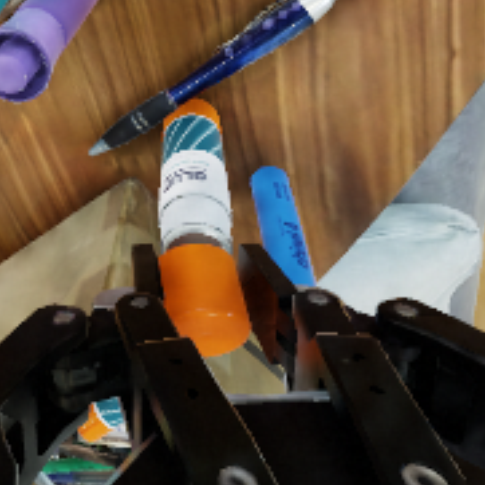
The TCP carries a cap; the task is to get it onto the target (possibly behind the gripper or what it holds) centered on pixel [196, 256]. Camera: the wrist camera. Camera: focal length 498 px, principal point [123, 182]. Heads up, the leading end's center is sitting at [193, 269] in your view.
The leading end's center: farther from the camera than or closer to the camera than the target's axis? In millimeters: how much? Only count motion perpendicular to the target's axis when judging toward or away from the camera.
Farther, 2 mm
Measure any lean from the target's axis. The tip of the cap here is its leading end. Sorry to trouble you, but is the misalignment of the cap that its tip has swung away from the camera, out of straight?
No
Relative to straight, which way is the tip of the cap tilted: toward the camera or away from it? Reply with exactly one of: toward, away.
toward
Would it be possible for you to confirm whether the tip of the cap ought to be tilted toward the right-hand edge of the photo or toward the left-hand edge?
It ought to be tilted toward the right-hand edge.
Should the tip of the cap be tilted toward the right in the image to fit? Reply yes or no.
yes
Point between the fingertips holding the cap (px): [193, 270]
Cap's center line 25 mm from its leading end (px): [203, 336]
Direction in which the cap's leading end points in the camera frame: [-0.03, -0.68, 0.73]
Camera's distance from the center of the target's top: 17.4 cm
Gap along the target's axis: 4 mm
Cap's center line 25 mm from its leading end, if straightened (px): [193, 328]
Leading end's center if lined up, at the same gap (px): [197, 264]
